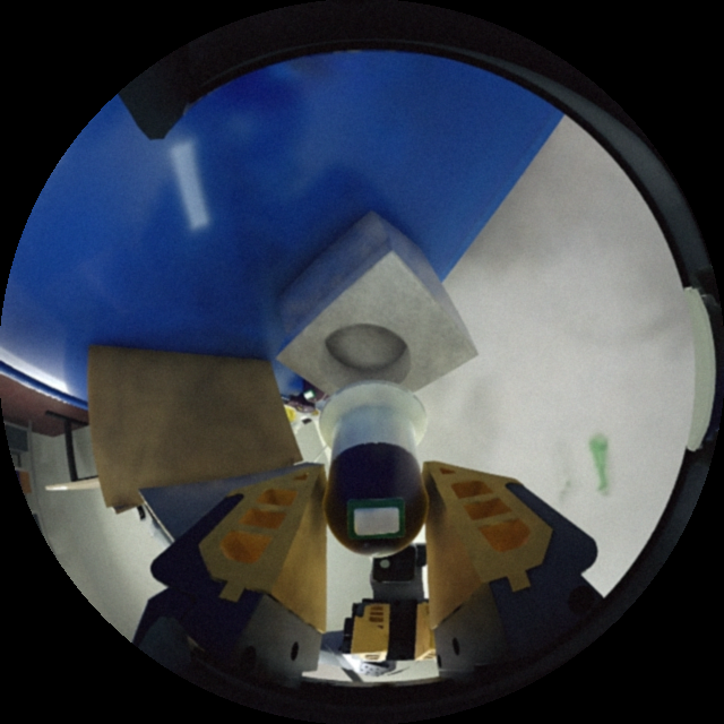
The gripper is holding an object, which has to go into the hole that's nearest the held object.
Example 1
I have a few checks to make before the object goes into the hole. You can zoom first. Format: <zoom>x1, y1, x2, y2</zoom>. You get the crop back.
<zoom>240, 200, 570, 530</zoom>
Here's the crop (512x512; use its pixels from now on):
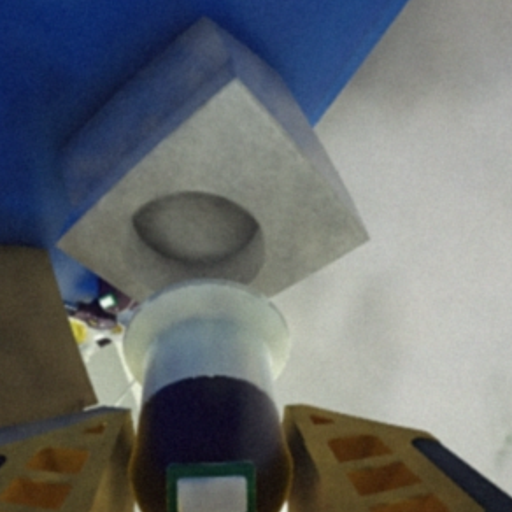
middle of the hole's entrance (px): (192, 253)
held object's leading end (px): (206, 349)
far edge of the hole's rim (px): (191, 301)
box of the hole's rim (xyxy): [120, 191, 266, 301]
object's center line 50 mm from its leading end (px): (211, 504)
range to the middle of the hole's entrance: 13.1 cm
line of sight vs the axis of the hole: 42°
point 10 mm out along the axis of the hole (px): (191, 274)
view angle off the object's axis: 40°
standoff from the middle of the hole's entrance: 34 mm
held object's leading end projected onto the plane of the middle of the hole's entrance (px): (209, 269)
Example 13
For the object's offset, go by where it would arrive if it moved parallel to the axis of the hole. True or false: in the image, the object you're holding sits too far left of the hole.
False
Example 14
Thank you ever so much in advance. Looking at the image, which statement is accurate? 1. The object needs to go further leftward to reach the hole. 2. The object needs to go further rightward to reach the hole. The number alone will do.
1
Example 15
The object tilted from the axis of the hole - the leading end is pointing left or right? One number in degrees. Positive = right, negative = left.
-2
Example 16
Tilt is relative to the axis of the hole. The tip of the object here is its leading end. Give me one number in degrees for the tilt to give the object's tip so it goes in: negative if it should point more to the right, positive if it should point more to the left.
-2°
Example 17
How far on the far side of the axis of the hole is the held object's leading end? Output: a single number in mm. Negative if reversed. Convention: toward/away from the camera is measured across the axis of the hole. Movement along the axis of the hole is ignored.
7
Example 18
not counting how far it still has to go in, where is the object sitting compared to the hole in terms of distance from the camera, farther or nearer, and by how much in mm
farther, 7 mm
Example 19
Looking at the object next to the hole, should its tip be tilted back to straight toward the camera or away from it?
Its tip should be tilted back toward the camera.
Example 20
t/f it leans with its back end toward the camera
true
